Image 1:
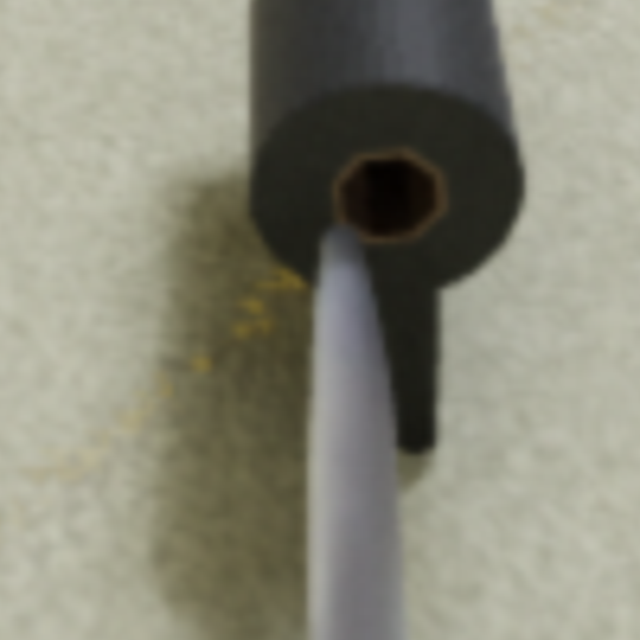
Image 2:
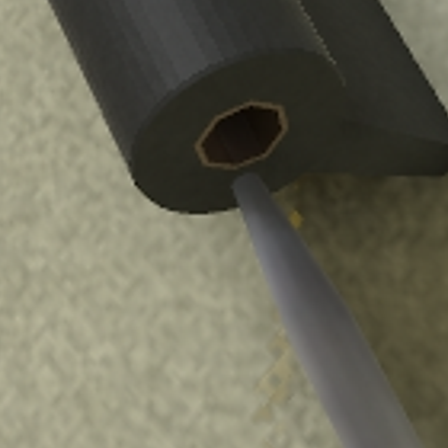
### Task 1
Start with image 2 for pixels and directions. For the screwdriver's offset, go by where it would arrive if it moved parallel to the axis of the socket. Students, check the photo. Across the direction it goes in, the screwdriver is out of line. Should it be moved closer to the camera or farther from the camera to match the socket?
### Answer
Closer

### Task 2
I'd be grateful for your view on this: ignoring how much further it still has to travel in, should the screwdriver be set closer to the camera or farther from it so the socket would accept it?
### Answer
closer

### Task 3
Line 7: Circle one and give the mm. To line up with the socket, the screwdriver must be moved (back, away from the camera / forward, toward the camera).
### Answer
Forward, toward the camera, 3.9 mm

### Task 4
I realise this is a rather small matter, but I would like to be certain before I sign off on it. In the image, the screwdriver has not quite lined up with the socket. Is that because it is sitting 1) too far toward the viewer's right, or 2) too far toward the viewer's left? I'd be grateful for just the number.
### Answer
2

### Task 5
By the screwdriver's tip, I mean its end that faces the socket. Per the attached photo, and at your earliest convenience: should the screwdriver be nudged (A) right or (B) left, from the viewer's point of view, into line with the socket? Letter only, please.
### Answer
A

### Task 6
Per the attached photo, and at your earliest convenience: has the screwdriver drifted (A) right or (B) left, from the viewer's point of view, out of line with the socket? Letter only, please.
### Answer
B
